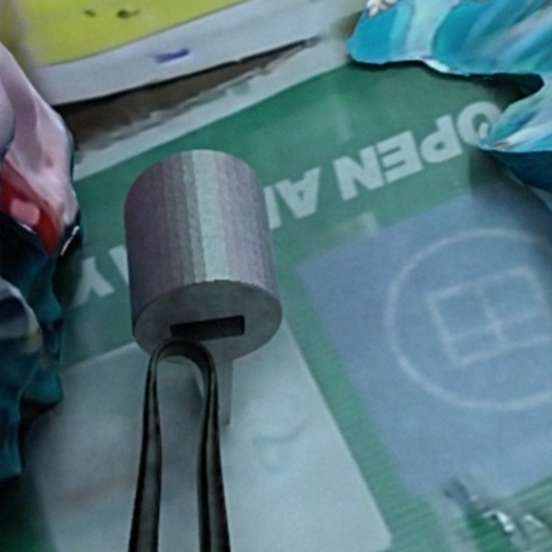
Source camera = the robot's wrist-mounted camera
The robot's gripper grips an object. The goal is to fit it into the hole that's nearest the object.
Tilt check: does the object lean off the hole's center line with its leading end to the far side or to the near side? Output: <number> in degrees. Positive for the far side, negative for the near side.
0

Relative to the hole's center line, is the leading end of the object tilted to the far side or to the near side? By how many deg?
0°

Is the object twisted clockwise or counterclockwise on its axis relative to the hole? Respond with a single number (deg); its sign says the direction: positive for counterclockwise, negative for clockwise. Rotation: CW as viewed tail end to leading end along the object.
-17

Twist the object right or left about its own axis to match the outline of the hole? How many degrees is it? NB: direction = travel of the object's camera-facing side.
left, 17°

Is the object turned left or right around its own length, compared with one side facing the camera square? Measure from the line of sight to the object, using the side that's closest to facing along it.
right

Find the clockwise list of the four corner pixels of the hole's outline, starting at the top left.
(168, 325), (244, 314), (244, 335), (173, 345)

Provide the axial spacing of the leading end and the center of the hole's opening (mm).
1.9 mm

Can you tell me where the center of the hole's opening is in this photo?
(207, 330)

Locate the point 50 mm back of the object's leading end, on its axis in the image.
(179, 540)

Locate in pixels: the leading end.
(180, 343)

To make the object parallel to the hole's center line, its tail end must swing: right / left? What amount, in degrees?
right, 5°

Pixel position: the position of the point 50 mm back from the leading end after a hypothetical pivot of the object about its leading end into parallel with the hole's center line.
(200, 539)

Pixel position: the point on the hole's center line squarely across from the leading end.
(208, 337)

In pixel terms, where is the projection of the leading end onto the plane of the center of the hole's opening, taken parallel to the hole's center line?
(180, 336)
